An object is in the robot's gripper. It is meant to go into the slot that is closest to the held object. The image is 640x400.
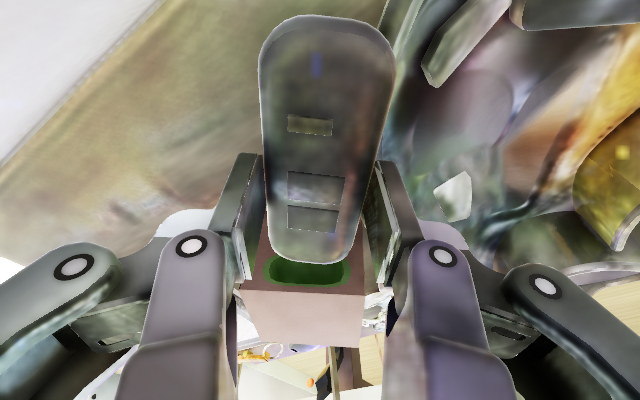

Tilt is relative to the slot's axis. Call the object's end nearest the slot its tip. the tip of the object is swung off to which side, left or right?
left
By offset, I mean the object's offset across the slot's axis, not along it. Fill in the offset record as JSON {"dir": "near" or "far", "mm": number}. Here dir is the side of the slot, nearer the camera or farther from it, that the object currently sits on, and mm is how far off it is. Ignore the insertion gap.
{"dir": "near", "mm": 2.6}
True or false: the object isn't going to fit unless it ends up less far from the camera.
False
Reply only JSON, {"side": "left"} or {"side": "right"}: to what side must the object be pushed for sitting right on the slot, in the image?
{"side": "left"}
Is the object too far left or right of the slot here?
right
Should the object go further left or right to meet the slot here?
left
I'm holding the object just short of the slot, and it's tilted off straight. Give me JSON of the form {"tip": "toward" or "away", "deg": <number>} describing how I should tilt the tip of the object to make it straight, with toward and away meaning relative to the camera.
{"tip": "toward", "deg": 2}
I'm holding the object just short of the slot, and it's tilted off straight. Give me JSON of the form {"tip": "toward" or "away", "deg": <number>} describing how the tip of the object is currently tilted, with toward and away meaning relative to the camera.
{"tip": "away", "deg": 2}
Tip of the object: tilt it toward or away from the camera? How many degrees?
Toward, 2°
